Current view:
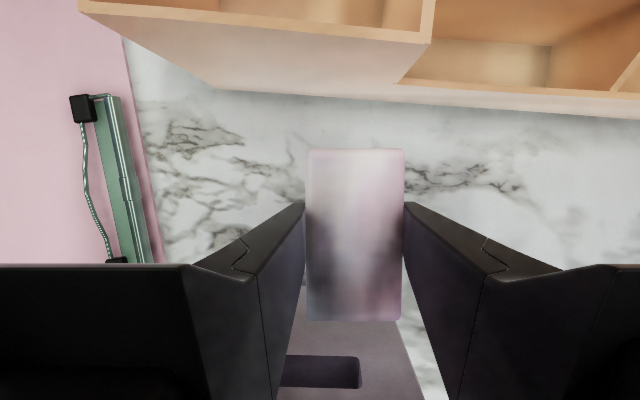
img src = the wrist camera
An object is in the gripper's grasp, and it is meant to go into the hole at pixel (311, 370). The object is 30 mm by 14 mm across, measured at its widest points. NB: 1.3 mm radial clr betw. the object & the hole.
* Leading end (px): (352,313)
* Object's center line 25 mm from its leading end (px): (352,239)
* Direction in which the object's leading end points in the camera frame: [0.00, 0.99, 0.10]
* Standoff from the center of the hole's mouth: 18.4 mm
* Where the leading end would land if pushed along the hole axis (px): (351,364)
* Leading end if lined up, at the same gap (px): (311,317)
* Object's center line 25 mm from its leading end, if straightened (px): (353,240)
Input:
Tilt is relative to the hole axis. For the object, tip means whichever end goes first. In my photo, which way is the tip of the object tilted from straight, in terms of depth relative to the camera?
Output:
Toward the camera
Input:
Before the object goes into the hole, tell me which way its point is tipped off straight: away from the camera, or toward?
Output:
Toward
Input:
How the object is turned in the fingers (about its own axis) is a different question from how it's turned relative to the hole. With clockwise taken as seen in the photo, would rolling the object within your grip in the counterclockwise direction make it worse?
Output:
Yes
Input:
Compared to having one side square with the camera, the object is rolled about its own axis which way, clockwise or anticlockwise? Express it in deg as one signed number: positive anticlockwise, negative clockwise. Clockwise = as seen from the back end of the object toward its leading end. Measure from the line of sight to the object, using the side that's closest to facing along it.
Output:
6
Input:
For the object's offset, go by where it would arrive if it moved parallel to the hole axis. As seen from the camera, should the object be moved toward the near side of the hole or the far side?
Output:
near
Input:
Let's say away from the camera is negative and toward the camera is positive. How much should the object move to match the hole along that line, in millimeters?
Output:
+3.6 mm
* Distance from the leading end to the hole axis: 13.8 mm
